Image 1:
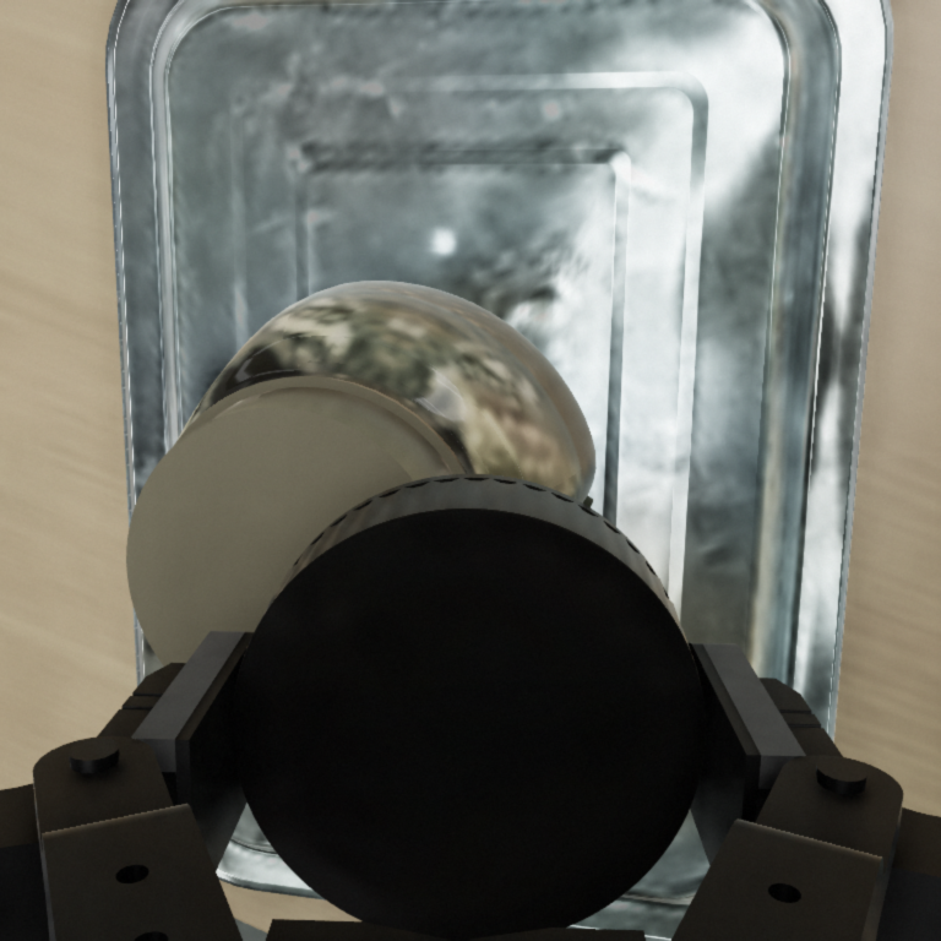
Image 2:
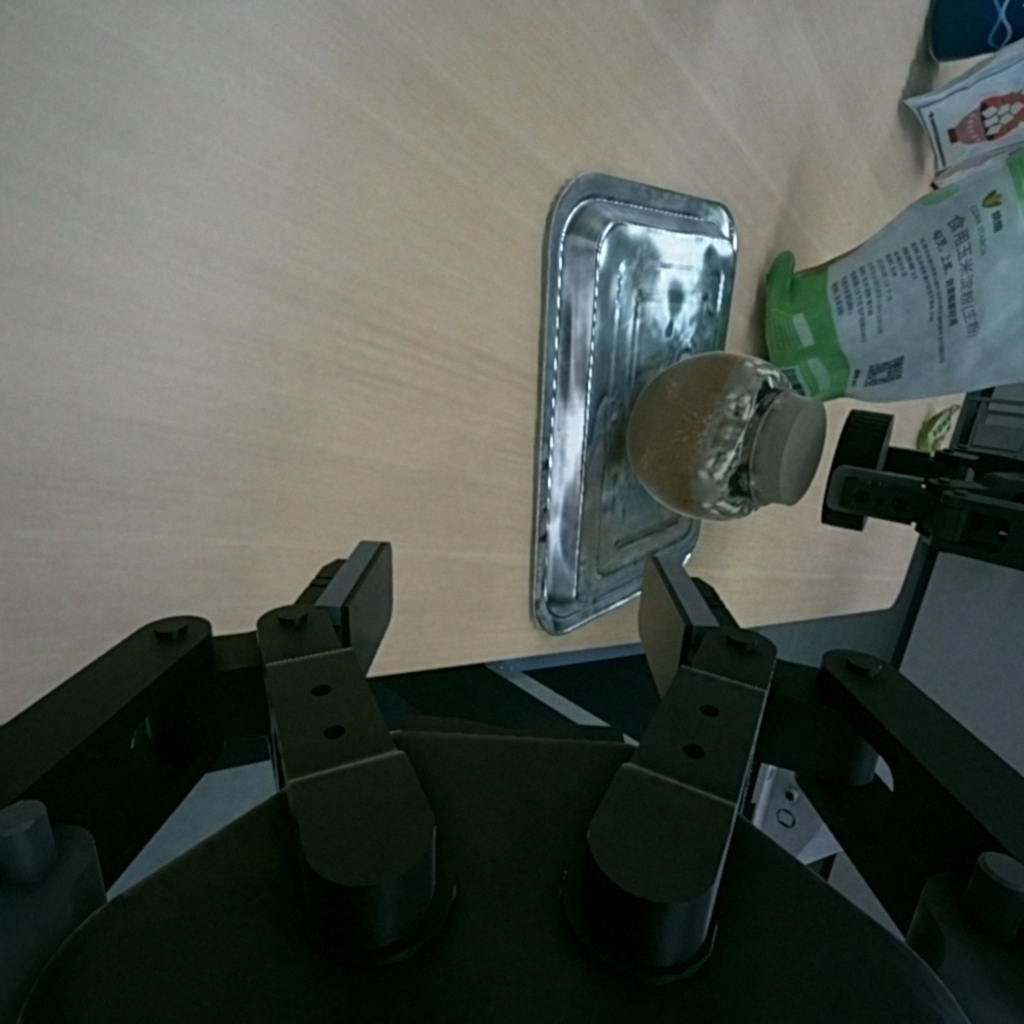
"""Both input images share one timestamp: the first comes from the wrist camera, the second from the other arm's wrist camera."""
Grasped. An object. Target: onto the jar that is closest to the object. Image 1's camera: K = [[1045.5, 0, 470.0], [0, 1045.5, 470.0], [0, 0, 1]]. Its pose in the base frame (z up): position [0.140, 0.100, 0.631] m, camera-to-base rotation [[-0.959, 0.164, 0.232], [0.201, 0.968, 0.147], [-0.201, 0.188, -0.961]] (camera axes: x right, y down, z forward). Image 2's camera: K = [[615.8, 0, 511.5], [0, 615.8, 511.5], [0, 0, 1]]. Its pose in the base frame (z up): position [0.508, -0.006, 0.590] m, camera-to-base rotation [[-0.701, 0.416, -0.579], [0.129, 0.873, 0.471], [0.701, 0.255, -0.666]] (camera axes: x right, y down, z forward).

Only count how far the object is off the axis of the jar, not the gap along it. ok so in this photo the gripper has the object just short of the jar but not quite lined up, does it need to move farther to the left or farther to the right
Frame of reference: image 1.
farther to the left
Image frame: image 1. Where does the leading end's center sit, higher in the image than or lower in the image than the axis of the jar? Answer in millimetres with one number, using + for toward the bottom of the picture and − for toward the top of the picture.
12
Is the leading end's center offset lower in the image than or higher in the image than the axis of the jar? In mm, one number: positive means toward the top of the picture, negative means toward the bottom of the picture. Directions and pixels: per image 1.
-12
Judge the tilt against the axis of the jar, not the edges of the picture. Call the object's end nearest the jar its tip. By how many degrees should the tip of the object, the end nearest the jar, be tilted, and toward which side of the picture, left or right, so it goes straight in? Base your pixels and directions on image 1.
10° to the right
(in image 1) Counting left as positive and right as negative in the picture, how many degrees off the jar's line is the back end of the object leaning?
-10°
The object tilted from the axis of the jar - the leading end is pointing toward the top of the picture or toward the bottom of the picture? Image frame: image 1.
up
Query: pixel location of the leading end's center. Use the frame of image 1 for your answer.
(472, 679)
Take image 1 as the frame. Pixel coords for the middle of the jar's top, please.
(283, 578)
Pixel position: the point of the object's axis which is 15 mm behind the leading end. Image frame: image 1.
(470, 724)
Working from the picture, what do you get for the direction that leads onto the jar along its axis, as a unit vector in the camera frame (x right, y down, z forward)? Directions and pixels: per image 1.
[0.20, -0.19, 0.96]
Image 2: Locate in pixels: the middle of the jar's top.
(804, 453)
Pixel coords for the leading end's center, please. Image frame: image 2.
(837, 467)
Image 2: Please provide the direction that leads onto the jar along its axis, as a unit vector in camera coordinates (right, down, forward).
[-0.70, -0.26, 0.67]
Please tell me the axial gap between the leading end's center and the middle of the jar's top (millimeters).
7 mm
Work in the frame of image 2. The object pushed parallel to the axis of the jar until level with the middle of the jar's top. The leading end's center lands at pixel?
(823, 464)
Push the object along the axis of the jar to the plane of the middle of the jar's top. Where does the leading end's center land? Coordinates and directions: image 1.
(481, 661)
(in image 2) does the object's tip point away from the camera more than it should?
no
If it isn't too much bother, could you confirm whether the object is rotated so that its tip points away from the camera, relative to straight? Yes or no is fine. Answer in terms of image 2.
No
